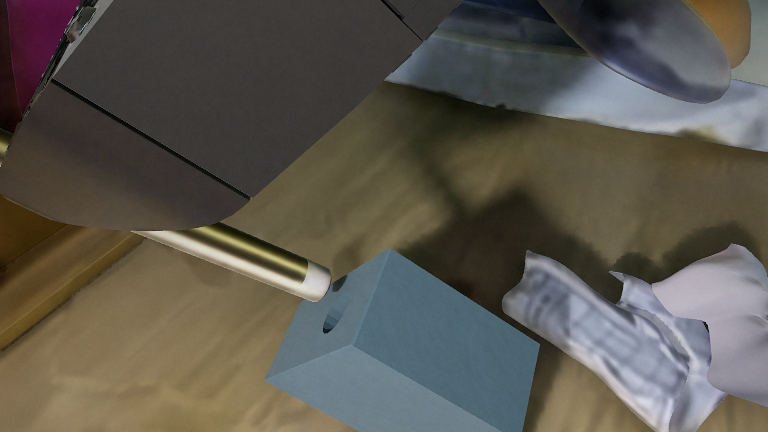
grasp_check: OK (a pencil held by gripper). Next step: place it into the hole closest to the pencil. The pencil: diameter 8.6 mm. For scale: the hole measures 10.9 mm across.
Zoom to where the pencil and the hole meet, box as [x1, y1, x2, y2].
[210, 200, 380, 370]
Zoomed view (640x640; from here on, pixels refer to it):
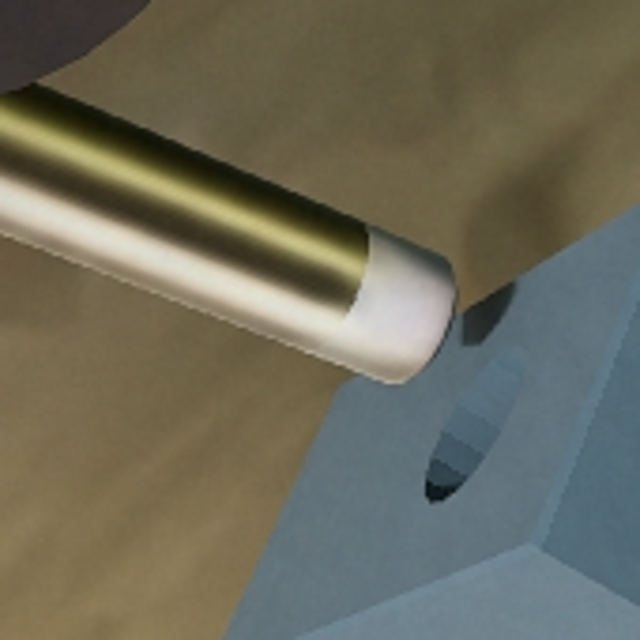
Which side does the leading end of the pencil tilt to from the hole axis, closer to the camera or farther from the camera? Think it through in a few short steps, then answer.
If it were straight, the pencil would be seen about 75° from end-on
It's seen about 63° from end-on
Its back end leans 75 - 63 = 12° closer to the camera, so its leading end points farther from the camera
Final answer: Farther
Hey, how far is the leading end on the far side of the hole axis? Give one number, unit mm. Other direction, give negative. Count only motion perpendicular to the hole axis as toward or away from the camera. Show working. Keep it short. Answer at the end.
Leading end at (425, 322), hole at (474, 423)
Gap along the axis ≈ 4.9 mm
Pushed straight in, it lands at (490, 361)
Its miss has a component of 18.5 px farther from the camera
Scale that way ≈ 4.66 px/mm
Offset = 18.5 / 4.66 = 4.0 mm
Final answer: 4.0
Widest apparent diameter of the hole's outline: 178 px
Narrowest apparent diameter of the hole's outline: 52 px
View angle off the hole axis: 73 degrees
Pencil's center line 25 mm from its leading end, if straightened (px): (75, 113)
